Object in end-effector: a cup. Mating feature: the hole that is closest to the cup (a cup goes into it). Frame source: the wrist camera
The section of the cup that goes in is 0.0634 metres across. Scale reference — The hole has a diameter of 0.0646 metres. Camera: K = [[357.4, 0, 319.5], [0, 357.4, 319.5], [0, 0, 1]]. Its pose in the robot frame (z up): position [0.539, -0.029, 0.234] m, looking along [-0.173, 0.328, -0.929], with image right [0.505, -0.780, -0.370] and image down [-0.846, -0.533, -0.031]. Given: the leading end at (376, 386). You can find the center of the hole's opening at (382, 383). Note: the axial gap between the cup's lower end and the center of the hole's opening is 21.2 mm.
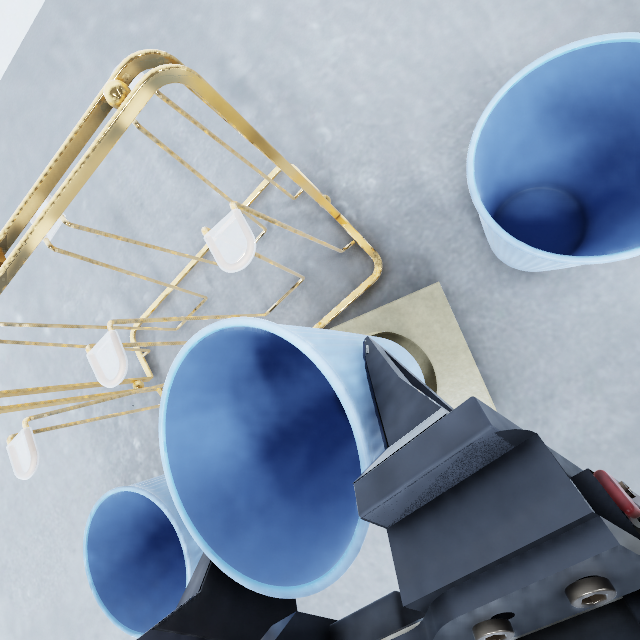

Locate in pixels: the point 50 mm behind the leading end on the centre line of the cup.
(333, 408)
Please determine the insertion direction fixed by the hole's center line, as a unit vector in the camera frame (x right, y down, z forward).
[0.37, 0.03, 0.93]
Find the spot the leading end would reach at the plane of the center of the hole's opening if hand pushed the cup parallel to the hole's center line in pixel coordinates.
(383, 382)
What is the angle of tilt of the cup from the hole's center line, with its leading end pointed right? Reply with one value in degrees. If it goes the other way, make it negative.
9
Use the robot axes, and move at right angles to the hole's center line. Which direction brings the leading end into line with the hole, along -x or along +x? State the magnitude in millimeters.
-x, 2 mm
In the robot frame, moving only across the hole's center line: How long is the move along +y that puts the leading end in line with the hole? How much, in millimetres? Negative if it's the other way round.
0
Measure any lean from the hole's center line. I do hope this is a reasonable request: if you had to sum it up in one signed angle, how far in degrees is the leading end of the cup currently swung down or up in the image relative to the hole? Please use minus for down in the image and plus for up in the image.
+4°
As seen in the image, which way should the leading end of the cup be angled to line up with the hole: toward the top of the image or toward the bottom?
bottom
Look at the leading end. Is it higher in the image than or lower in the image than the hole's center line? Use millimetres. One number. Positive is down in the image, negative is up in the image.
-1
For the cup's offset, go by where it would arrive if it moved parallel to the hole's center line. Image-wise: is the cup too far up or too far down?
Too far up
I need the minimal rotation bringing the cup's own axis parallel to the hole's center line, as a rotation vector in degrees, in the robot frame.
[6, 8, 0]
